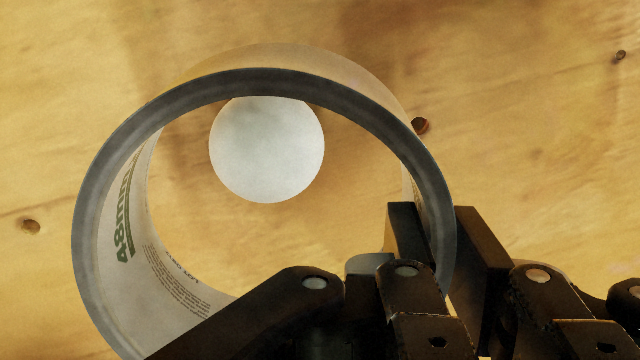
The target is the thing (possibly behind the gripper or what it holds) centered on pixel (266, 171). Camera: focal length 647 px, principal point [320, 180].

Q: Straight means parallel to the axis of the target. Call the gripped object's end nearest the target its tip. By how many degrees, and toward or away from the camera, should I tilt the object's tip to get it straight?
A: 10.3 degrees, toward the camera.

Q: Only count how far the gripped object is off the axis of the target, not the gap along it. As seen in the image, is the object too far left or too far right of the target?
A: Too far right

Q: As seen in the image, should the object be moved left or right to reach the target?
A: Left

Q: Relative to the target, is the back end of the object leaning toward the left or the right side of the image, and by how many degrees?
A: Toward the left side, 4.2 degrees
